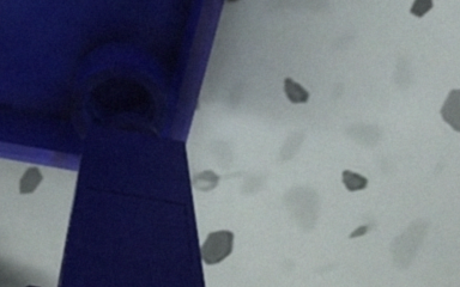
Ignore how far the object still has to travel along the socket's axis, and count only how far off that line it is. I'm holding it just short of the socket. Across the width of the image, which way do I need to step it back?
To the left.
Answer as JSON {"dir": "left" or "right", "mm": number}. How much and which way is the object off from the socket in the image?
{"dir": "right", "mm": 3.2}
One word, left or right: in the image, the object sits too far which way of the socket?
right
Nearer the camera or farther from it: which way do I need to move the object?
Nearer the camera.
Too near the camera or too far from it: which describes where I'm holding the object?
Too far from it.
